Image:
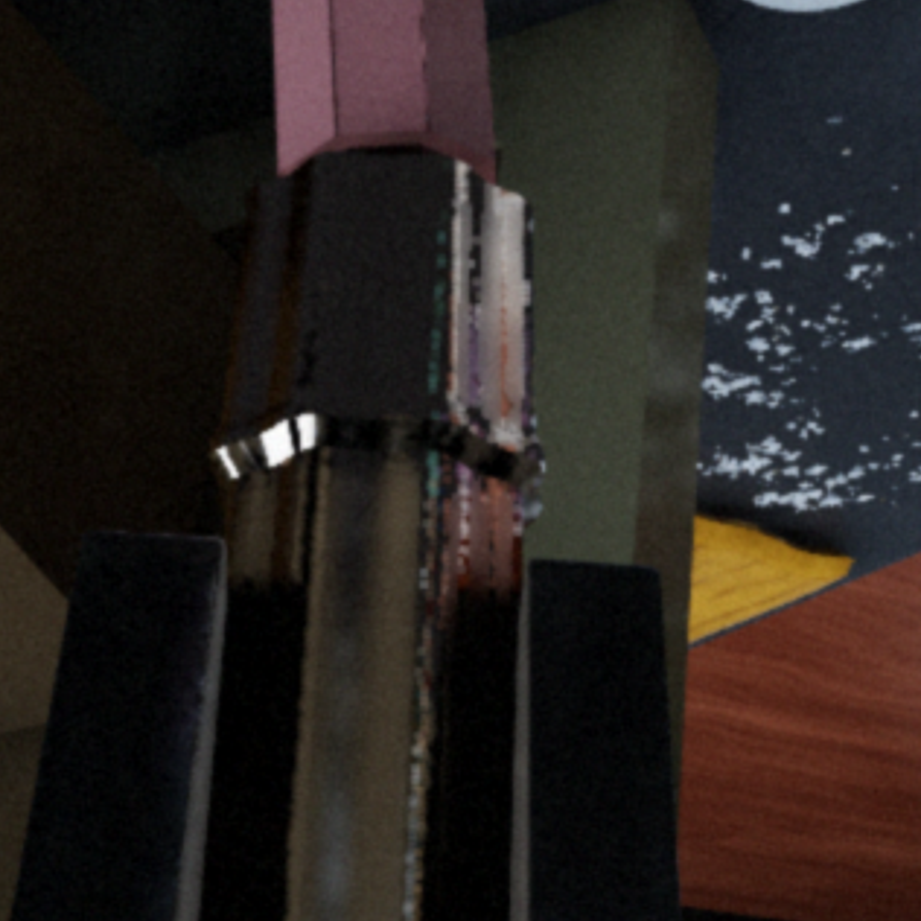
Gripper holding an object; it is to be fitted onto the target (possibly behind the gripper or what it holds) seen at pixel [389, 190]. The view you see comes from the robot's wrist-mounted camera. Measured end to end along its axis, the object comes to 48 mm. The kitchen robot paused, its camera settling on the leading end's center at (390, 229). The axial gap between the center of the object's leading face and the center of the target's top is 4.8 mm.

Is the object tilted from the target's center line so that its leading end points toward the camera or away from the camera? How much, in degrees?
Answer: away, 1 degree
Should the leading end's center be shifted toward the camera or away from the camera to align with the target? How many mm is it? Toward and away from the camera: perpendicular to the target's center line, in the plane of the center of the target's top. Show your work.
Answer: Leading end at (390, 229), target at (389, 190)
Gap along the axis ≈ 4.8 mm
Pushed straight on, it lands at (386, 156)
Its miss has a component of 34.8 px toward the camera
Scale that way ≈ 9.16 px/mm
Offset = 34.8 / 9.16 = 3.8 mm
Answer: away, 3.8 mm
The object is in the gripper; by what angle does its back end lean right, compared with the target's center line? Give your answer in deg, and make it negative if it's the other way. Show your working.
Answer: Leading end at (390, 229)
30 mm back along its center line: (366, 737)
If it were straight, that would be at (417, 737)
The difference has a component of 50.7 px left
At about 19.46 px/mm, that's 50.7 / 19.46 = 2.6 mm
Its back end leans asin(2.6 / 30) = 5° that way, so its leading end points right
Answer: -5
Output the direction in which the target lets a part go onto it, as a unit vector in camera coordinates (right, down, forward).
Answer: [-0.07, -0.93, 0.36]
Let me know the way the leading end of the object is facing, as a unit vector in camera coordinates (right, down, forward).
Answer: [0.01, -0.93, 0.37]
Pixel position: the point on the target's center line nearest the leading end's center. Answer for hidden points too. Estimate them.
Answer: (393, 262)
